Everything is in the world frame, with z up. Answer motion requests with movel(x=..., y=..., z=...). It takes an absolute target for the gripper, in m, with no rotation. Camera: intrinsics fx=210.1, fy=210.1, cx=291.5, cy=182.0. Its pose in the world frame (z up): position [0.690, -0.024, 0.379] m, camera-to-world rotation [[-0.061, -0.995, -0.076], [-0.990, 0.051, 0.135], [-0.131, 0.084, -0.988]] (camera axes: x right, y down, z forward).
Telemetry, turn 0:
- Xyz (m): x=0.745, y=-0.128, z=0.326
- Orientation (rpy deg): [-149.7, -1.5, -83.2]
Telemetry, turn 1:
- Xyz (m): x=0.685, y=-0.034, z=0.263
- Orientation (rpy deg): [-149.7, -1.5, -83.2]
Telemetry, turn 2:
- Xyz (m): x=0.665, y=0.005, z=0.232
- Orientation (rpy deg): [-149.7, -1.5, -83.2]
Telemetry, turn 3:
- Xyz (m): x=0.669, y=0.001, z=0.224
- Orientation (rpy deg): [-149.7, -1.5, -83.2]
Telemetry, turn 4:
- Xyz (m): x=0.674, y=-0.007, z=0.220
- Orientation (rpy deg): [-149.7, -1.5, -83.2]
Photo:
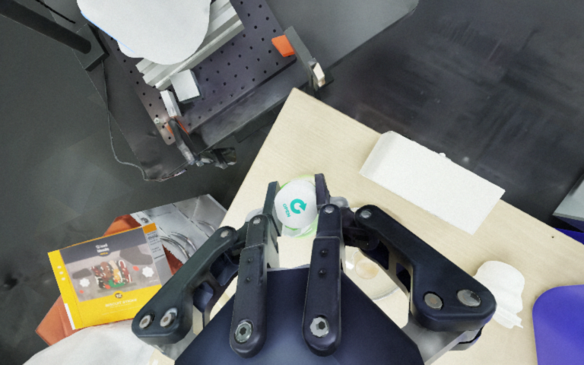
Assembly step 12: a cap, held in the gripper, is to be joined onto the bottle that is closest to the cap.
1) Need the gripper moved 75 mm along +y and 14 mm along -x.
movel(x=0.660, y=0.068, z=0.220)
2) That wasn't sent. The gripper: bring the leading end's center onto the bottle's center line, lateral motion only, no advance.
movel(x=0.649, y=0.004, z=0.220)
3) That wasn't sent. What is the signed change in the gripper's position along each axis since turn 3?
x=0.005, y=-0.008, z=-0.004
